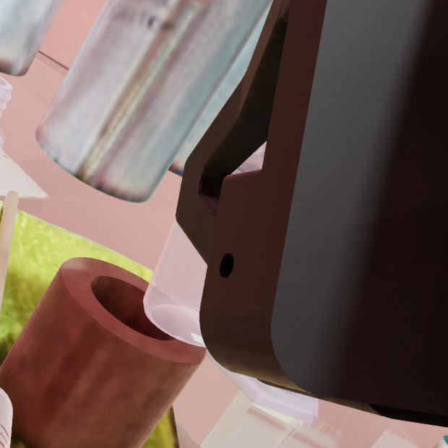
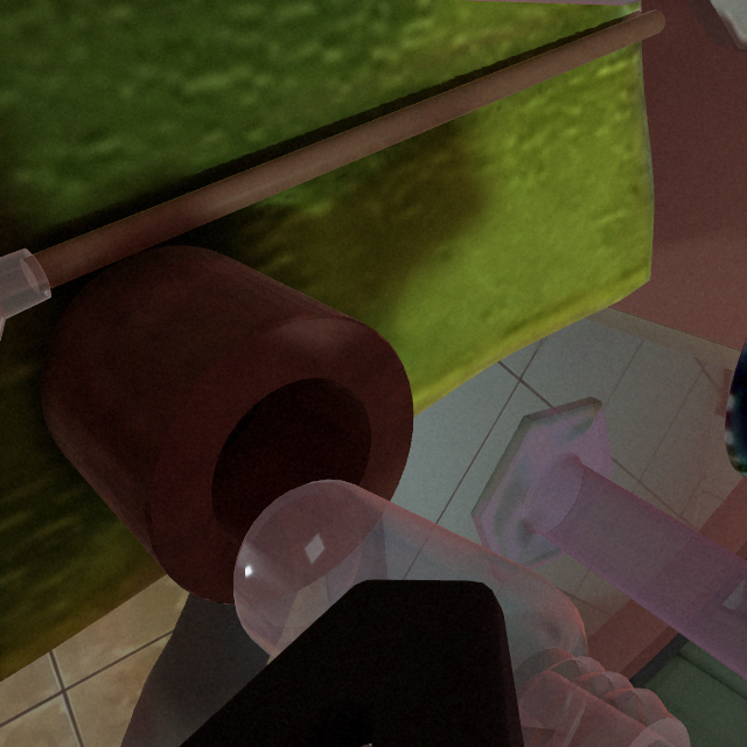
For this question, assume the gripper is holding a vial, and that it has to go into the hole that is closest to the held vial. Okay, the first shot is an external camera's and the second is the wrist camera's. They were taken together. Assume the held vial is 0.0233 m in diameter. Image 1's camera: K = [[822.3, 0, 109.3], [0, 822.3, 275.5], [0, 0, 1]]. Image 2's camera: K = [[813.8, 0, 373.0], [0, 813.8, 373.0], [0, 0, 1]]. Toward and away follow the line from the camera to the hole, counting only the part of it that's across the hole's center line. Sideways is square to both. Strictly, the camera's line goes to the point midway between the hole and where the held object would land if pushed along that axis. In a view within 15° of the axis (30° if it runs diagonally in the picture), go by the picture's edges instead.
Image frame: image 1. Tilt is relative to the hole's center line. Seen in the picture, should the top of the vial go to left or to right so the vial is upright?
right

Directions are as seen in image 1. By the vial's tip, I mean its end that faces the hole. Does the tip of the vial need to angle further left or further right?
Further left

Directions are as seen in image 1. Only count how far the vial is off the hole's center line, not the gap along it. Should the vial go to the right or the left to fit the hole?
It should go to the left.

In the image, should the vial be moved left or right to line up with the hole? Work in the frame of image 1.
Left

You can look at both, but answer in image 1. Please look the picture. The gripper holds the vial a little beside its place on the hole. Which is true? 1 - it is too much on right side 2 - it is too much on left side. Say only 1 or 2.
1
